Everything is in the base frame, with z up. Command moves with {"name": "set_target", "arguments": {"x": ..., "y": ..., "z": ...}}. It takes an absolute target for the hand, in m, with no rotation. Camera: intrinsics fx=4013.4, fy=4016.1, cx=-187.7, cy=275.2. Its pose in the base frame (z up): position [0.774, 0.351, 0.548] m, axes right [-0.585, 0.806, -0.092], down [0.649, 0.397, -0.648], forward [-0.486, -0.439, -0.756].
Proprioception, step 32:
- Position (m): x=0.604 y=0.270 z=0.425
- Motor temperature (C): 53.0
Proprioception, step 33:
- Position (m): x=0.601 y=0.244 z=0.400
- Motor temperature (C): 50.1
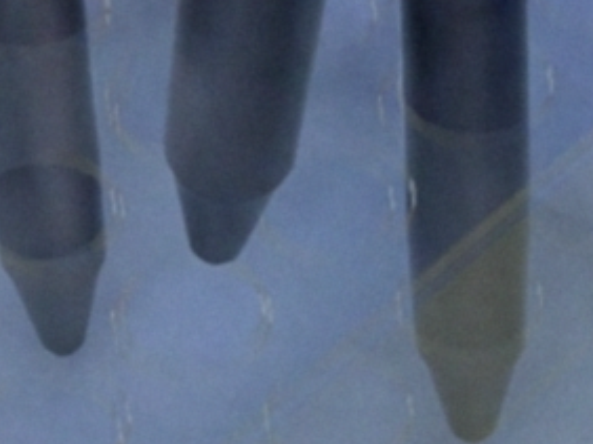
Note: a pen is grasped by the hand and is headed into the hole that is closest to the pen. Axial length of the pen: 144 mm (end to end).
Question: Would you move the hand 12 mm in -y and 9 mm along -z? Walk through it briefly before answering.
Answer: Now at x=0.601 y=0.244 z=0.400
Move by x=0.000 y=-0.012 z=-0.009
x: 0.601 + 0.000 = 0.601
y: 0.244 - 0.012 = 0.232
z: 0.400 - 0.009 = 0.391
Final answer: {"name": "set_target", "arguments": {"x": 0.601, "y": 0.232, "z": 0.391}}

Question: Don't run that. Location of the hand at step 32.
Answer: x=0.604 y=0.270 z=0.425

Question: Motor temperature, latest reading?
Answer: 50.1 C
